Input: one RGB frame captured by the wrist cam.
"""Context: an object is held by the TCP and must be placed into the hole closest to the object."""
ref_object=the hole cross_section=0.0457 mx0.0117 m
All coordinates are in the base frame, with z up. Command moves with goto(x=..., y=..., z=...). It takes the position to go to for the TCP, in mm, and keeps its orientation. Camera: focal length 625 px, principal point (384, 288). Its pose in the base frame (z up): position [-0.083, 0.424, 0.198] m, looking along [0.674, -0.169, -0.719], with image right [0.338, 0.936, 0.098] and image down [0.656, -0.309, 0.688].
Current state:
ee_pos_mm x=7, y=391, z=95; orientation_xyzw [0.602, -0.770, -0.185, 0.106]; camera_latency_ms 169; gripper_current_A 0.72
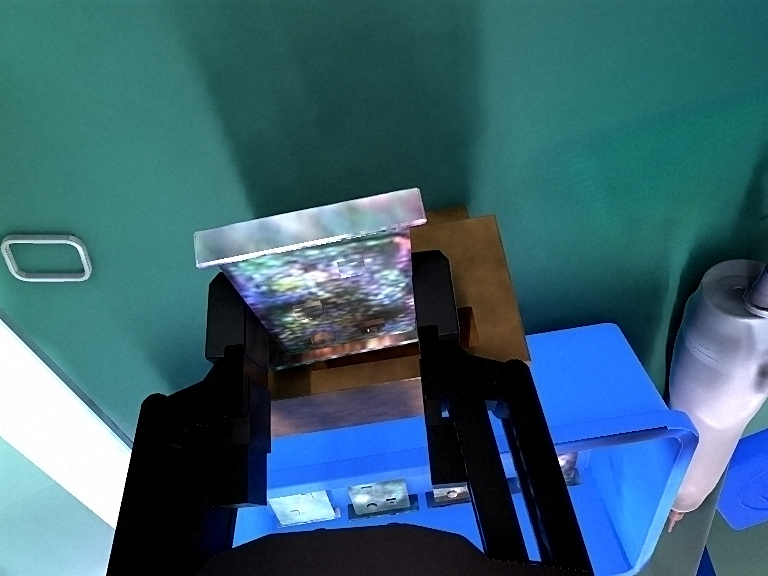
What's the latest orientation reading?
[0.602, -0.770, -0.185, 0.106]
